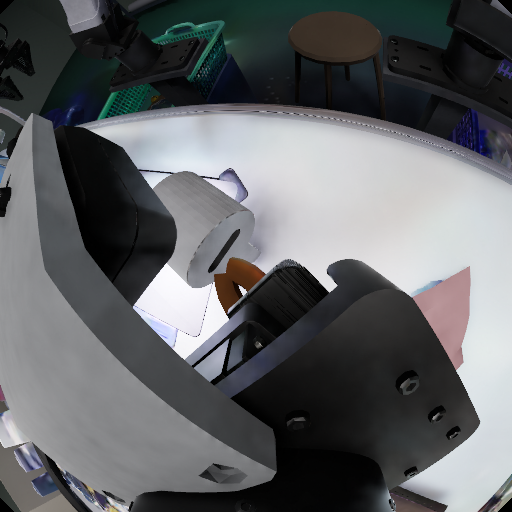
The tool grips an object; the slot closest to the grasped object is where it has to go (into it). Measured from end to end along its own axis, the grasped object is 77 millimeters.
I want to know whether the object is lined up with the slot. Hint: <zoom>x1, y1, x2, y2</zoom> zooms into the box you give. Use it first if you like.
<zoom>160, 210, 270, 320</zoom>
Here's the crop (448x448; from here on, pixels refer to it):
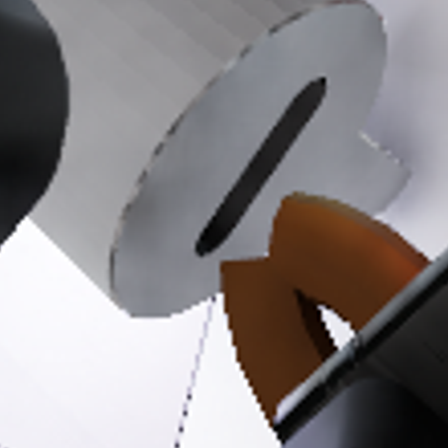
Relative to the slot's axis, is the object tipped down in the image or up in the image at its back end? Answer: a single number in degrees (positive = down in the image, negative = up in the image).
11
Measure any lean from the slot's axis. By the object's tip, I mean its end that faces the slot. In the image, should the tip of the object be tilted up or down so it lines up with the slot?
down
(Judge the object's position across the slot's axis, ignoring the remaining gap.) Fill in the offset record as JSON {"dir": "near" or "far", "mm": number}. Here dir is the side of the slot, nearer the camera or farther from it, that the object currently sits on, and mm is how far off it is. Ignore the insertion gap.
{"dir": "near", "mm": 16}
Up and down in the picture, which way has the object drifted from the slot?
Down
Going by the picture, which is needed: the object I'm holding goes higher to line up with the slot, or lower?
higher
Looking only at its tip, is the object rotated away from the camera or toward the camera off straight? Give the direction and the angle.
Away from the camera, 3°
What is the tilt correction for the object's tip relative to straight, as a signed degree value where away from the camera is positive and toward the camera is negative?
-3°
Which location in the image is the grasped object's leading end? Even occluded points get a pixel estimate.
(259, 228)
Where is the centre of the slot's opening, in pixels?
(260, 169)
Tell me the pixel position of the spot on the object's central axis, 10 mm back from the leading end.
(298, 278)
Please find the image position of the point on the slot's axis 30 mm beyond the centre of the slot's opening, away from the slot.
(396, 280)
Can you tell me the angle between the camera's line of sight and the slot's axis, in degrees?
67
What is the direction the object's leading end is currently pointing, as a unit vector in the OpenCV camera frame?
[-0.61, -0.72, 0.33]
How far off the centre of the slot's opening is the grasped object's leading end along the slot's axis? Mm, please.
12 mm
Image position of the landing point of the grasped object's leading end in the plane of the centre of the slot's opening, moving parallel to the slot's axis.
(201, 178)
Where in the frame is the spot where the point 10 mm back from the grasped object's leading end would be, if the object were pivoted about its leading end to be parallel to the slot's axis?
(308, 269)
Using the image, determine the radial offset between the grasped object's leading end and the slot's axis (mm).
17
